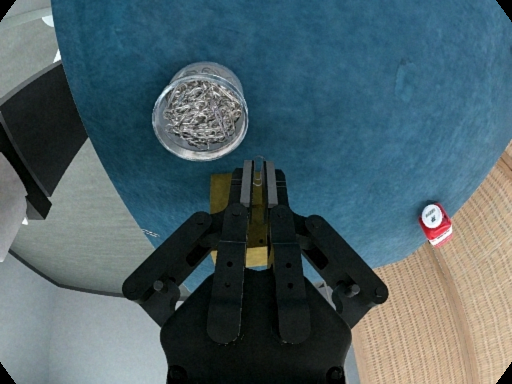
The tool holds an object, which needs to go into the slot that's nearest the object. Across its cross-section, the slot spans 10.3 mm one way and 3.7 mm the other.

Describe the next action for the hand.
Turn the object 16° counterclockwise, as seen from its back end. Then slide it straight in.
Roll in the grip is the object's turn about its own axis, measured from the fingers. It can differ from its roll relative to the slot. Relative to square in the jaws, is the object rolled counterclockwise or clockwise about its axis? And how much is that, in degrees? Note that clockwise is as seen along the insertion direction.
Unclear from this view: somewhere between 16° clockwise and 17° counterclockwise. A closer look or another angle would help.
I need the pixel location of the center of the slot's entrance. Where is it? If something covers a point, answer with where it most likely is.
(255,206)
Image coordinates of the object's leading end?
(257,185)
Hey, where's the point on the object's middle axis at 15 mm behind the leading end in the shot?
(258,170)
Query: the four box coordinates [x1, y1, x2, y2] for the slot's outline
[249, 204, 262, 208]
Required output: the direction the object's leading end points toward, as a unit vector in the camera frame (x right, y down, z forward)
[-0.04, 0.65, 0.76]
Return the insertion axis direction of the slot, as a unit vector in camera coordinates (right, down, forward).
[-0.04, 0.67, 0.74]
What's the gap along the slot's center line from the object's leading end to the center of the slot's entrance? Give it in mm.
24.7 mm
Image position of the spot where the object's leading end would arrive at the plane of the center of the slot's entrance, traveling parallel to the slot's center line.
(255,206)
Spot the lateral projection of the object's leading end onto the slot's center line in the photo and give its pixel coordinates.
(257,185)
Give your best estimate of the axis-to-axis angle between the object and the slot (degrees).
2°
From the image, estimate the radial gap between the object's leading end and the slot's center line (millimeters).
0.3 mm
